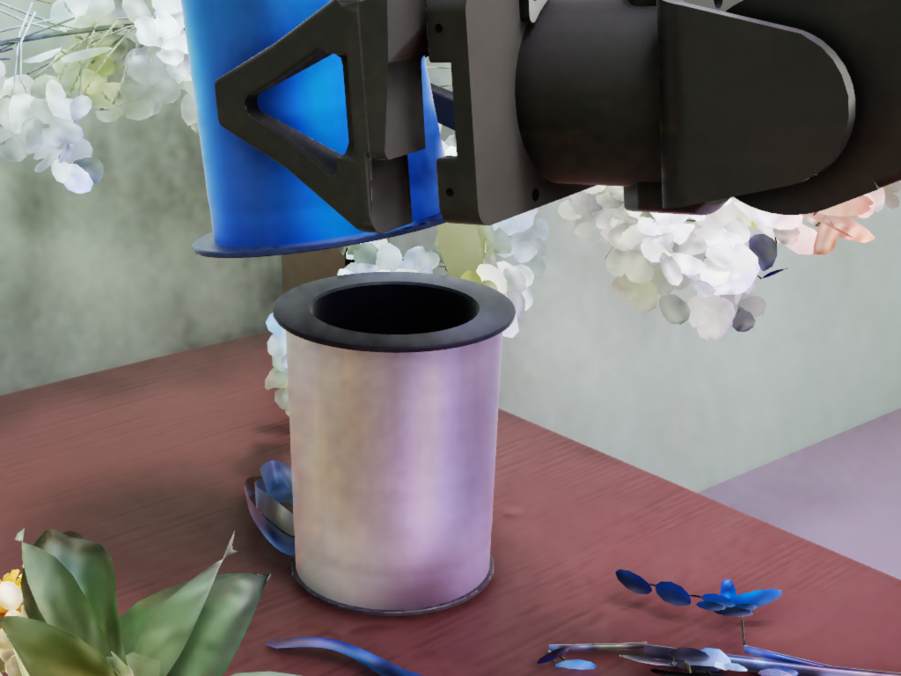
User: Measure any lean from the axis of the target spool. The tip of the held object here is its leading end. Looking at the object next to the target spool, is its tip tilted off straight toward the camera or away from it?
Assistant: Its tip is tilted off toward the camera.
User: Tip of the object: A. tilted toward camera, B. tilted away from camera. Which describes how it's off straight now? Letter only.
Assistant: A
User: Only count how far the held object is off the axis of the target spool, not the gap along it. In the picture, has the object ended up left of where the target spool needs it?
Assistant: Yes
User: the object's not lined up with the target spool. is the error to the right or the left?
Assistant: to the left
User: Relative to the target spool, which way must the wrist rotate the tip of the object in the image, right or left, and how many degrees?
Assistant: Left, 9.2 degrees
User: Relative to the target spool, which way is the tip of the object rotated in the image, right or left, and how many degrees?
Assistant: Right, 9.2 degrees
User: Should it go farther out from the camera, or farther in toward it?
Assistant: Farther out from the camera, 19 mm.
